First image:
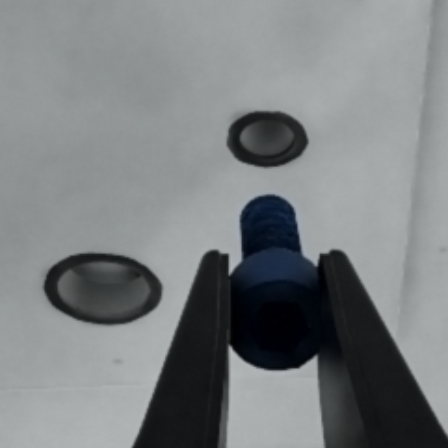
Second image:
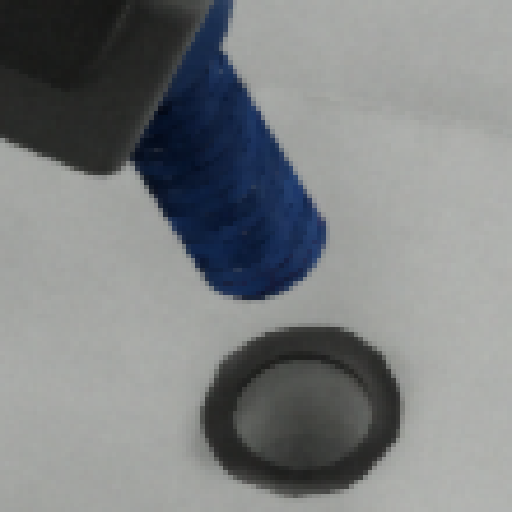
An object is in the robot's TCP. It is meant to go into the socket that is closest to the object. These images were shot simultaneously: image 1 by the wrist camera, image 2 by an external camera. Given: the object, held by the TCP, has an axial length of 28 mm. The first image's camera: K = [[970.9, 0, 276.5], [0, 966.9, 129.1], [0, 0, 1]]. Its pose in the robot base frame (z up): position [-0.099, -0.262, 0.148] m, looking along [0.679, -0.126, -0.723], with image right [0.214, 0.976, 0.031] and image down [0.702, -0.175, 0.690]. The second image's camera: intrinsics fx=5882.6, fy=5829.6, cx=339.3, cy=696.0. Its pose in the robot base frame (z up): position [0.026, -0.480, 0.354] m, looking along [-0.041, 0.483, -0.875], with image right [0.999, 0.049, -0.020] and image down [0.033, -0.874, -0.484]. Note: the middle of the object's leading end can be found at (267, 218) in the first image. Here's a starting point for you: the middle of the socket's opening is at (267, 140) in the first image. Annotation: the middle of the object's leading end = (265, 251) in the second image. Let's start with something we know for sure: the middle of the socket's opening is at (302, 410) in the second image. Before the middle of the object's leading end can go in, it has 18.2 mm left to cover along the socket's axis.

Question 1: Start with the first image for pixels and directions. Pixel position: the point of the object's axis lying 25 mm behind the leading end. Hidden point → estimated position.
(273, 308)

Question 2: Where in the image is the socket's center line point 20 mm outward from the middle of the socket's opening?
(270, 235)

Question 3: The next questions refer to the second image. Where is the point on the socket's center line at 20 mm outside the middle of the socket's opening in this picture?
(294, 238)

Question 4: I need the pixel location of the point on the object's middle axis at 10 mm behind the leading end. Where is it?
(198, 153)

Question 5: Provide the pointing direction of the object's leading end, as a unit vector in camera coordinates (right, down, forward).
[0.39, 0.54, 0.75]

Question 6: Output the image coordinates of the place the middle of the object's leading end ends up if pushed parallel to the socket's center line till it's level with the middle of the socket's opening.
(274, 408)

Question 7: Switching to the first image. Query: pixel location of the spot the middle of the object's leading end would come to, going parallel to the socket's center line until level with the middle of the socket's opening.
(265, 132)

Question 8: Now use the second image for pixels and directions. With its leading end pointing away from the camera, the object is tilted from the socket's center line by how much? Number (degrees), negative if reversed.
-8

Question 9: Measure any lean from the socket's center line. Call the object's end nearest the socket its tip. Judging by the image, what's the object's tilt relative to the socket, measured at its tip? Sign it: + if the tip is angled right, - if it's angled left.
22°

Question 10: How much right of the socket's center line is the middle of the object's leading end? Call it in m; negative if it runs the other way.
-0.0018

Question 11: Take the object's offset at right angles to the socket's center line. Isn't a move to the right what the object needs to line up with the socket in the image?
Yes

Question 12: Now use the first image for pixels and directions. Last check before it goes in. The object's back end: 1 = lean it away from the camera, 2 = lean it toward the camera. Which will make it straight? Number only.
1

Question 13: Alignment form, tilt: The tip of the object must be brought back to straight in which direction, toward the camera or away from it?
The tip must be brought back 23° toward the camera.
